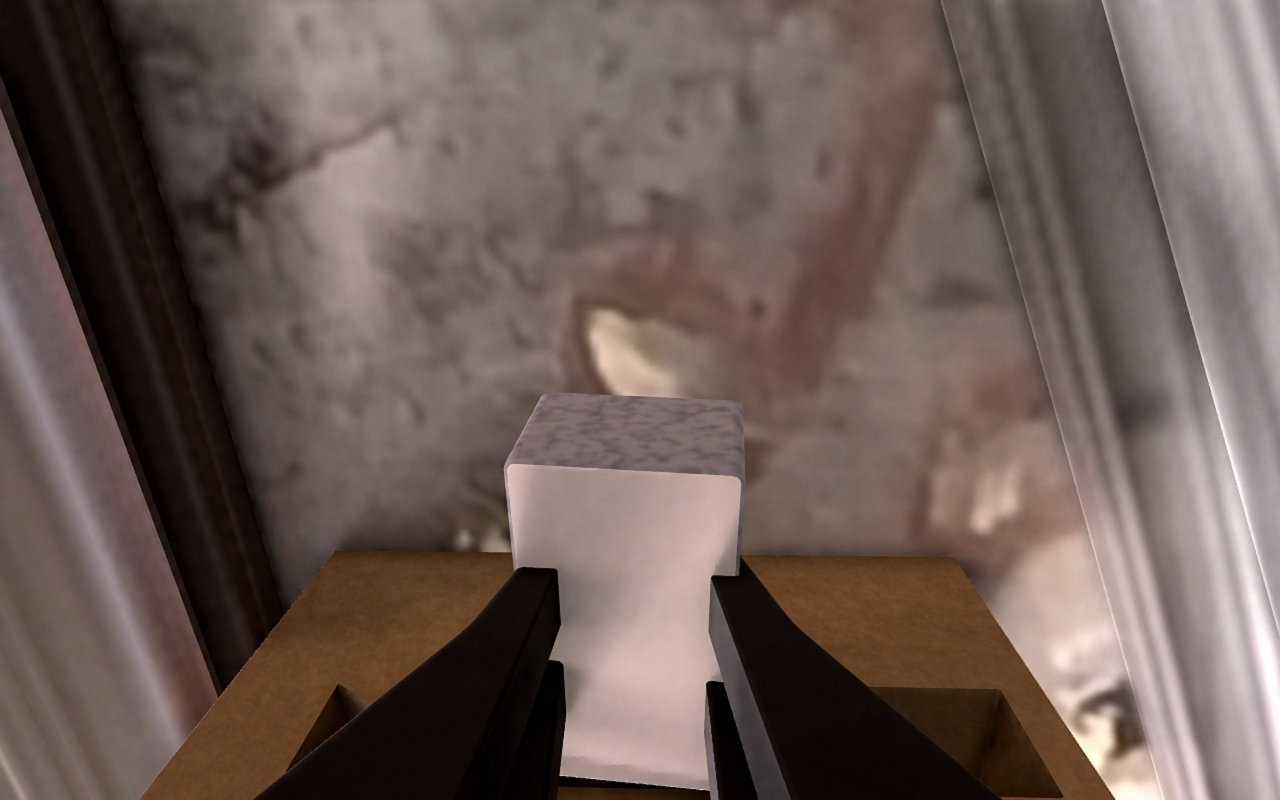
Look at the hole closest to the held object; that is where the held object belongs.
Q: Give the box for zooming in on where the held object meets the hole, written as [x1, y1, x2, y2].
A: [410, 250, 960, 800]
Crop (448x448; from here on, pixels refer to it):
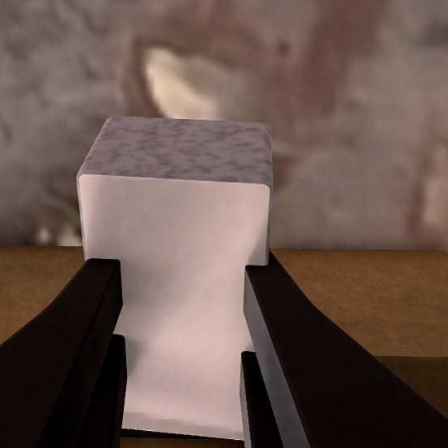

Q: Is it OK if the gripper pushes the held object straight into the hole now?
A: Not yet. Swing the held object's rear end 6 degrees away from the camera, pivoting on its leading end. Roll it 4 degrees counterclockwise, as seen from its rear end. Move the held object 5 mm away from the camera. Then guide it straight in.

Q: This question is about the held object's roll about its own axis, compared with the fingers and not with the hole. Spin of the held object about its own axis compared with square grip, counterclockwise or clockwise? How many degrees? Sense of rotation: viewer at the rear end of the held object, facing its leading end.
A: 6 degrees clockwise

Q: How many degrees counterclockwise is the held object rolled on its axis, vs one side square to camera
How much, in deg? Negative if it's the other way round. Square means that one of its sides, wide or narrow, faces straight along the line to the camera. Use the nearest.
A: -7

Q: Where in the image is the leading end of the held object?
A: (183, 391)

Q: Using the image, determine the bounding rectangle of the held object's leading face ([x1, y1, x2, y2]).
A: [101, 347, 256, 442]

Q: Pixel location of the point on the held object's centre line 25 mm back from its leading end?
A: (182, 298)

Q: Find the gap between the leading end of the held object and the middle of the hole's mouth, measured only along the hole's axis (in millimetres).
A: 5

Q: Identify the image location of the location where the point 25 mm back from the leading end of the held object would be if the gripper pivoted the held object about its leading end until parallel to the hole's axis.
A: (181, 290)

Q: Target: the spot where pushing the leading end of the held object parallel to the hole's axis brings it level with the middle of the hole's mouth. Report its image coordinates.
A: (183, 411)
